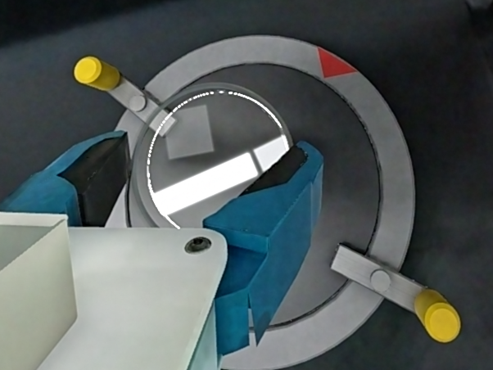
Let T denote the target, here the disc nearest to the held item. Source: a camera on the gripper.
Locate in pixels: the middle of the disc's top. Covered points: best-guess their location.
[252, 183]
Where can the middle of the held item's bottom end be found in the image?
[217, 163]
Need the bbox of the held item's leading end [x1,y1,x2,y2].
[146, 90, 291, 242]
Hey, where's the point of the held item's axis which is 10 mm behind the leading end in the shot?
[211, 165]
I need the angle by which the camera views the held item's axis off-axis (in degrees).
20
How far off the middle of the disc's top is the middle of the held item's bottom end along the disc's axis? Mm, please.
Can't tell exactly when looking along the axis: probably 24 to 48 mm. A side view would help.
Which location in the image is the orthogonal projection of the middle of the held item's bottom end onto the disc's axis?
[242, 185]
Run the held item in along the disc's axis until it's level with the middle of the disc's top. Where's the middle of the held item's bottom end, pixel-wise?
[230, 164]
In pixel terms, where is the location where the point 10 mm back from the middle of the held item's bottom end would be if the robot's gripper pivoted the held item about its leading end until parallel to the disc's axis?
[212, 163]
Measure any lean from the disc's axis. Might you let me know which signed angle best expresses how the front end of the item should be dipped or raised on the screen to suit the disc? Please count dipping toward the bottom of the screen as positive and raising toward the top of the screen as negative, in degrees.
+5°
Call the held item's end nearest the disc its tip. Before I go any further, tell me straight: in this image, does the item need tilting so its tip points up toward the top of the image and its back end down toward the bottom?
No
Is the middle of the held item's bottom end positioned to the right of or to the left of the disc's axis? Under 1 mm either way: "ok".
left
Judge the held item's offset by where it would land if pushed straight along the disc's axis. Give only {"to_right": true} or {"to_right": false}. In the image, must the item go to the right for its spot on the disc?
{"to_right": true}
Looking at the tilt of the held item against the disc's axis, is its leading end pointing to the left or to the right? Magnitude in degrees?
1° right
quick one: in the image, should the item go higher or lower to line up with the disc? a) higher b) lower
b
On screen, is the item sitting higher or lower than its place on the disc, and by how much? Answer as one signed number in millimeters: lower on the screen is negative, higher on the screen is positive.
+12.7 mm
